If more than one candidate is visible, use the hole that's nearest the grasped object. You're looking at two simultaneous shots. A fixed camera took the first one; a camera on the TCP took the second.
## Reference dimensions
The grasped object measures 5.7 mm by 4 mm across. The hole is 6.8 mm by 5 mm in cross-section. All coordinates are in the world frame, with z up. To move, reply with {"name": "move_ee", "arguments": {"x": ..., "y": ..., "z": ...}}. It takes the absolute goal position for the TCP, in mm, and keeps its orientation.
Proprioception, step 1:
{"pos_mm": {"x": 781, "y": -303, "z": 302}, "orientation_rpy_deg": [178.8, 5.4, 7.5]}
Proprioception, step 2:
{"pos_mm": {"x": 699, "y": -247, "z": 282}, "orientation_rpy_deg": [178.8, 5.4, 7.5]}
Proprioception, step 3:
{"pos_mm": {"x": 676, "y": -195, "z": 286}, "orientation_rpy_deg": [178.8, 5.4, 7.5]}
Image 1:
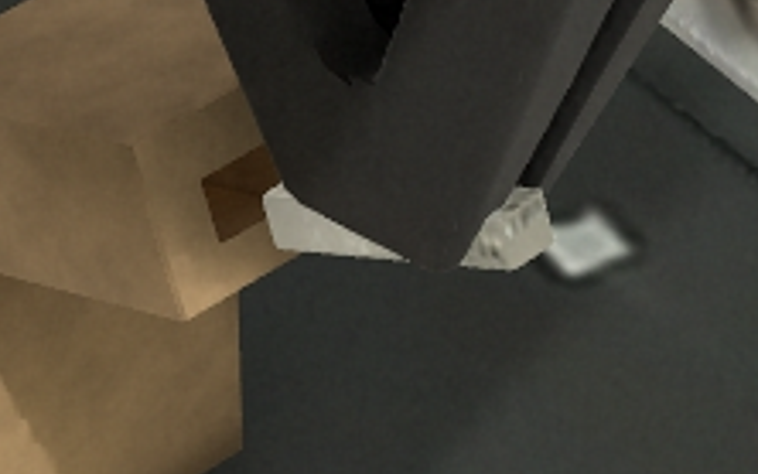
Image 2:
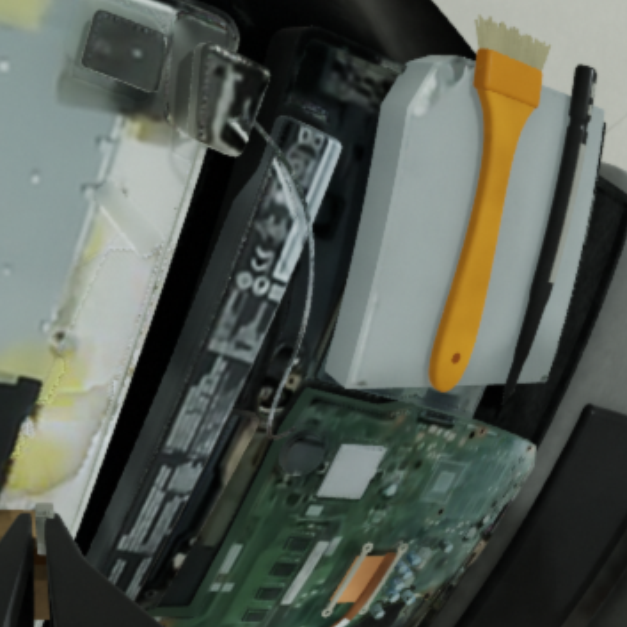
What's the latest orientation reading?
[178.8, 5.4, 7.5]

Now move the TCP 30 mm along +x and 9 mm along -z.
{"name": "move_ee", "arguments": {"x": 706, "y": -195, "z": 277}}

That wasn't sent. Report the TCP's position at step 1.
{"x": 781, "y": -303, "z": 302}
